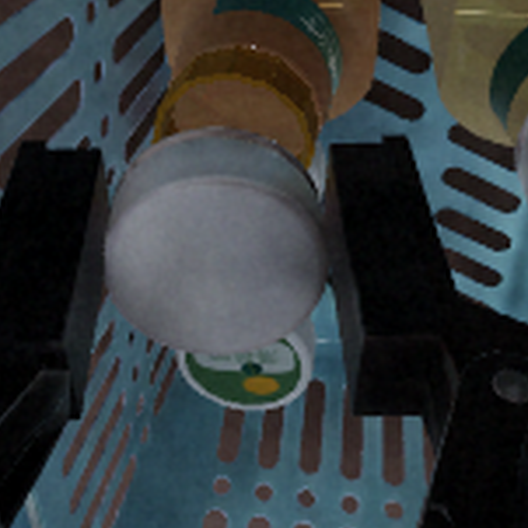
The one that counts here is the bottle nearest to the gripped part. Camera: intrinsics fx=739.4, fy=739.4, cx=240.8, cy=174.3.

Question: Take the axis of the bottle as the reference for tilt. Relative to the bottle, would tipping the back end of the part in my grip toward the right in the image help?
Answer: No
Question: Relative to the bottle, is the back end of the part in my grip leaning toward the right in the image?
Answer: Yes
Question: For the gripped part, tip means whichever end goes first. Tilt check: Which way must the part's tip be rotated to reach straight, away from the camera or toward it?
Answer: The tip must be rotated 4° toward the camera.
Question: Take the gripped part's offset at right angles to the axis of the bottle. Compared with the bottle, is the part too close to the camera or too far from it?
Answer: Too far
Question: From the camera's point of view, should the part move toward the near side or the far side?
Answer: Toward the near side.
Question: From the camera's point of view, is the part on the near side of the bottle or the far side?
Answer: The far side.
